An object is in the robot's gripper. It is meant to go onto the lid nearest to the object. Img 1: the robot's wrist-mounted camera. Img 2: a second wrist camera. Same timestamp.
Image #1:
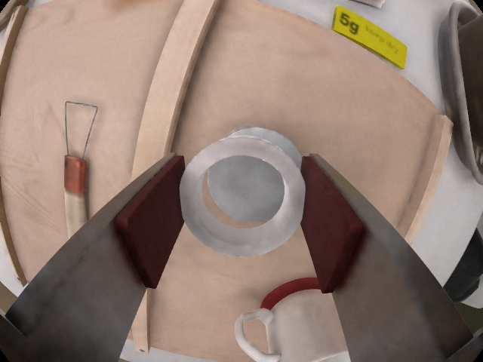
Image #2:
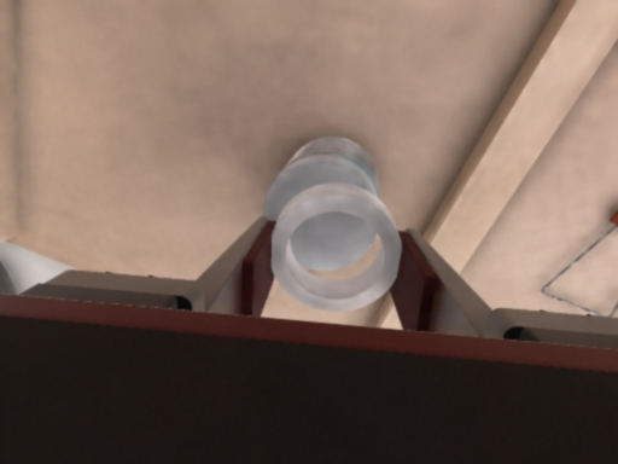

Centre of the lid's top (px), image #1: [257, 179]
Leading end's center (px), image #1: [242, 191]
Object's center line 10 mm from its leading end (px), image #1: [242, 201]
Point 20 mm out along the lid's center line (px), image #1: [263, 192]
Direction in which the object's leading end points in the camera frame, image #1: [0.03, -0.28, 0.96]
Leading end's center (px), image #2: [335, 240]
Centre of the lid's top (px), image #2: [319, 220]
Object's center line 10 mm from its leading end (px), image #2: [334, 253]
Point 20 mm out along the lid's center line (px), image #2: [312, 242]
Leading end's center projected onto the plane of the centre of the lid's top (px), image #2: [338, 222]
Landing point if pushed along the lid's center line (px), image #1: [241, 179]
